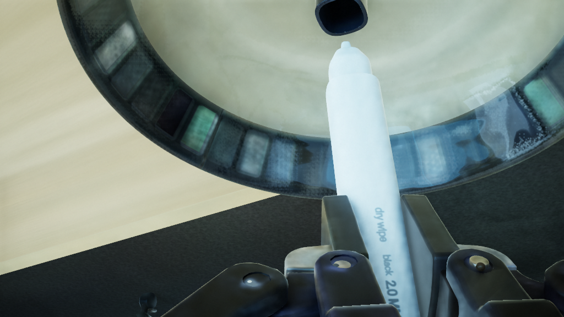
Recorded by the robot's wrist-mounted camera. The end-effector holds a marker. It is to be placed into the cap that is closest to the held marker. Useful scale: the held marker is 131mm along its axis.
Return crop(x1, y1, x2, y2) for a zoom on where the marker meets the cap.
crop(250, 0, 430, 180)
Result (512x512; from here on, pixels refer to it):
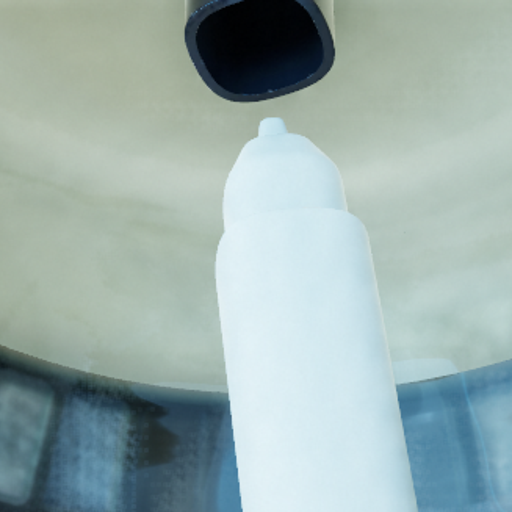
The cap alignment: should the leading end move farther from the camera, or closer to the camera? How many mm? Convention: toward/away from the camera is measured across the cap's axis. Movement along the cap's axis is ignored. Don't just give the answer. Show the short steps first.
Leading end at (271, 123), cap at (259, 46)
Gap along the axis ≈ 5.3 mm
Pushed straight in, it lands at (270, 95)
Its miss has a component of 49.3 px farther from the camera
Scale that way ≈ 5.98 px/mm
Offset = 49.3 / 5.98 = 8.2 mm
Answer: closer, 8.2 mm
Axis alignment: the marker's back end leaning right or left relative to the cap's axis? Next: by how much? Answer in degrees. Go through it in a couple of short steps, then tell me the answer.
Leading end at (271, 123)
50 mm back along its center line: (315, 424)
If it were straight, that would be at (277, 437)
The difference has a component of 37.8 px right
At about 9.12 px/mm, that's 37.8 / 9.12 = 4.1 mm
Its back end leans asin(4.1 / 50) = 5° that way, so its leading end points left
Answer: right, 5°
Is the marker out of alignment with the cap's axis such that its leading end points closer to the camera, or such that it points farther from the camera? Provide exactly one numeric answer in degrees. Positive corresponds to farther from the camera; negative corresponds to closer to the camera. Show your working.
Leading end at (271, 123)
50 mm back along its center line: (315, 424)
If it were straight, that would be at (277, 437)
The difference has a component of 10.8 px closer to the camera
At about 5.41 px/mm, that's 10.8 / 5.41 = 2.0 mm
Its back end leans asin(2.0 / 50) = 2° that way, so its leading end points farther from the camera
Answer: 2
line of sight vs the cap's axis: 41°
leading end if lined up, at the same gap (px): (260, 74)
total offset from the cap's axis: 8.3 mm
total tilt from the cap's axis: 5°
